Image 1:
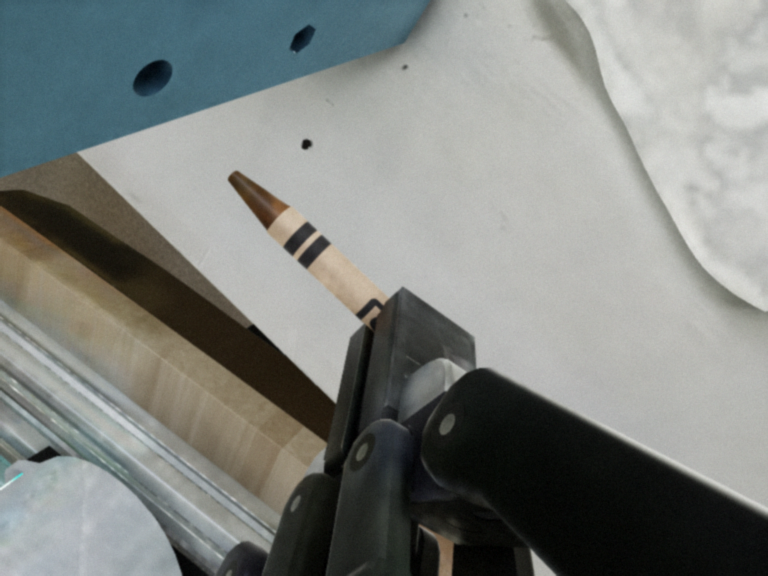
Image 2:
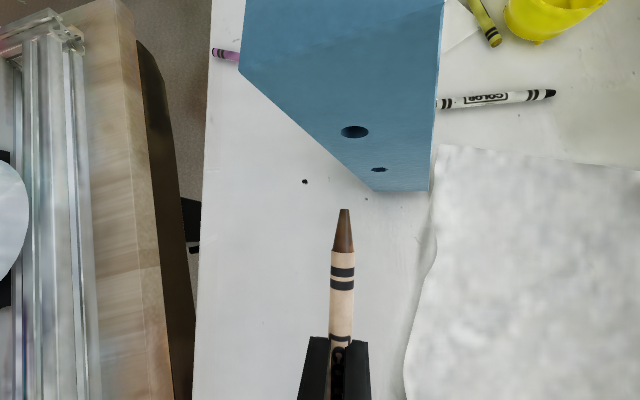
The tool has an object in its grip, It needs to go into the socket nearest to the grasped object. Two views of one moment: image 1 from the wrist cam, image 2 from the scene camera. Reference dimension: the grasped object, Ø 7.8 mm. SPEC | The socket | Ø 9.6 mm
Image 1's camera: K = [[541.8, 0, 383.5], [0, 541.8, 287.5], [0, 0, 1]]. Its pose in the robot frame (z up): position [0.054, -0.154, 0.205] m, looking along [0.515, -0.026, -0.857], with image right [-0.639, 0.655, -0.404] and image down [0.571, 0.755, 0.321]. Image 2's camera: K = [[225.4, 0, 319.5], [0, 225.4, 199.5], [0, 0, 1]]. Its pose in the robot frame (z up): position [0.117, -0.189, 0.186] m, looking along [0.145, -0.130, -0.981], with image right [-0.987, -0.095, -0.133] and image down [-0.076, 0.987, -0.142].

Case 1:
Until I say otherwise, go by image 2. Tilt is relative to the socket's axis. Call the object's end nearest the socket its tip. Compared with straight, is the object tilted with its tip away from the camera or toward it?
It's tilted with its tip toward the camera.

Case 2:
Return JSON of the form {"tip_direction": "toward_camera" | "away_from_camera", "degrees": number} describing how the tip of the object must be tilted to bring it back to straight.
{"tip_direction": "away_from_camera", "degrees": 7.2}
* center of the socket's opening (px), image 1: (153, 78)
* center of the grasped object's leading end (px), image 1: (232, 174)
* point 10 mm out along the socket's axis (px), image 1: (184, 112)
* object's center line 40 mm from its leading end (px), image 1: (369, 303)
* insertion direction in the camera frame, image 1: [-0.68, -0.73, 0.05]
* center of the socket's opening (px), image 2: (354, 132)
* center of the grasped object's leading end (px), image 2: (344, 208)
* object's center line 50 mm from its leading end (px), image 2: (339, 362)
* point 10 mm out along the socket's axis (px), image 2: (353, 161)
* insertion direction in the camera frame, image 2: [0.06, -0.99, 0.14]
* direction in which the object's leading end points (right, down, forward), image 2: [0.04, -1.00, 0.01]
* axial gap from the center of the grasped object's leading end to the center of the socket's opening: 2.61 cm
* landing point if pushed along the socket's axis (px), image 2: (347, 133)
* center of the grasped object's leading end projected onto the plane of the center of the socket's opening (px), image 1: (151, 86)

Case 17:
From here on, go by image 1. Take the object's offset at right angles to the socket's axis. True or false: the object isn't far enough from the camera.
False

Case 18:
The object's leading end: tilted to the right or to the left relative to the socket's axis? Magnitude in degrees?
left, 4.1°

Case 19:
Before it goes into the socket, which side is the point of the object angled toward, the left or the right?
It's angled toward the left.
